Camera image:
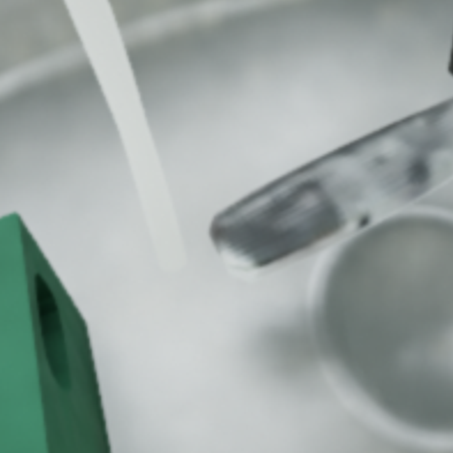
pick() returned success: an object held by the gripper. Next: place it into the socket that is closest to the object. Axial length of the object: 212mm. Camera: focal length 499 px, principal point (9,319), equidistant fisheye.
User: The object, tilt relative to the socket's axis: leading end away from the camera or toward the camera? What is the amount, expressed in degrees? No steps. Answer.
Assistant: Away, 2°

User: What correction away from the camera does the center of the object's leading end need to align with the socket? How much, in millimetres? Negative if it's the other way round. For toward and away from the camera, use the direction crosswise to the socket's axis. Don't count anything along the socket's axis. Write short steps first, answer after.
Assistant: Leading end at (219,253), socket at (53,331)
Gap along the axis ≈ 30.7 mm
Pushed straight in, it lands at (60,307)
Its miss has a component of 14.3 px away from the camera
Scale that way ≈ 1.26 px/mm
Offset = 14.3 / 1.26 = 11.3 mm
Answer: -11.3

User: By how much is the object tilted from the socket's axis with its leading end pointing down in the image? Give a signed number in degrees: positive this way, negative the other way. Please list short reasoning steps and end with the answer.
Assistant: Leading end at (219,253)
50 mm back along its center line: (433,145)
If it were straight, that would be at (441,176)
The difference has a component of 30.9 px up in the image
At about 5.3 px/mm, that's 30.9 / 5.3 = 5.8 mm
Its tail end leans asin(5.8 / 50) = 7° that way, so its leading end points down in the image
Answer: +7

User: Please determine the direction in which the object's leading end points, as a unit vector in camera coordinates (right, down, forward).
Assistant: [-0.85, 0.42, 0.33]

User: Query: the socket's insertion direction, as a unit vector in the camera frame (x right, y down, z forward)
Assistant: [-0.90, 0.31, 0.31]
